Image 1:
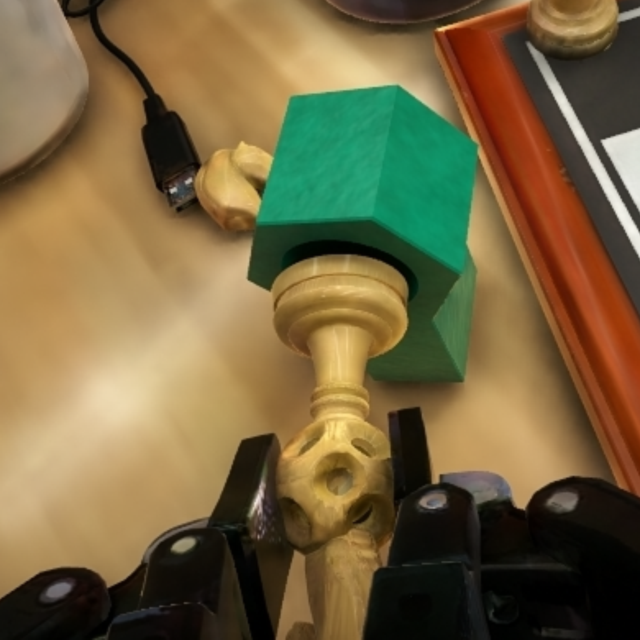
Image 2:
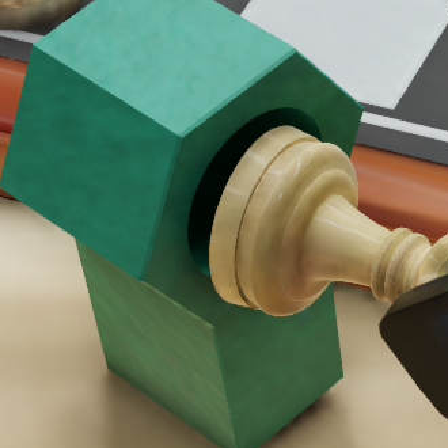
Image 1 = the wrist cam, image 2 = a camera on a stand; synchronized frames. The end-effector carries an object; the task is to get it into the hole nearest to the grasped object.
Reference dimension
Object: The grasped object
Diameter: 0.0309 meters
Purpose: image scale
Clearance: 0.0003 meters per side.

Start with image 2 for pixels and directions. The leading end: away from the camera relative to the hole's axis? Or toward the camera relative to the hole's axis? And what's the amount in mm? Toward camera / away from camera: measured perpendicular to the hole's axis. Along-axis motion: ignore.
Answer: 0.0 mm

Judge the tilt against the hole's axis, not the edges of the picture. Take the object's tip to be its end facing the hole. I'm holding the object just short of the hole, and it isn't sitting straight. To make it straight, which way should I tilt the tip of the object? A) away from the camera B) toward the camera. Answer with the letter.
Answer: A

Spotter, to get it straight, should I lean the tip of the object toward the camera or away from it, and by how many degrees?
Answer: Away from the camera, 6°

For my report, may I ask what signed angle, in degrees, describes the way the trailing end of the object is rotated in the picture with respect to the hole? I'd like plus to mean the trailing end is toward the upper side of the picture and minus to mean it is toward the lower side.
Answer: +11°

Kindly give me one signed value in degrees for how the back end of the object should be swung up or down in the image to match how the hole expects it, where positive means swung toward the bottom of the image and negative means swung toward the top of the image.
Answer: +11°

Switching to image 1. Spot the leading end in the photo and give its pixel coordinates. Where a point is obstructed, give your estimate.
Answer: (339, 293)

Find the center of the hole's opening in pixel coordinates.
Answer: (349, 277)

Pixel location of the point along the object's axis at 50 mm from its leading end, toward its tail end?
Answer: (343, 513)

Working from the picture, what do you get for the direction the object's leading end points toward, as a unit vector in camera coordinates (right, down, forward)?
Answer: [-0.03, -0.81, 0.58]

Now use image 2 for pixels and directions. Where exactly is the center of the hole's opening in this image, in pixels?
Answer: (256, 193)

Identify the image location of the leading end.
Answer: (262, 215)

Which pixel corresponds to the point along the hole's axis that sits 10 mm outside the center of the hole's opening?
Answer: (298, 220)

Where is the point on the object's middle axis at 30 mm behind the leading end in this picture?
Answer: (416, 272)

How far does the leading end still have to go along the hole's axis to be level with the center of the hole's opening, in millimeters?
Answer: 3.3 mm

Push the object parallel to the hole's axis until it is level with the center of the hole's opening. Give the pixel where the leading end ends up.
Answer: (248, 206)

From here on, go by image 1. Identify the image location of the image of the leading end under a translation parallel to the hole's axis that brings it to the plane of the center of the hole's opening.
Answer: (342, 281)
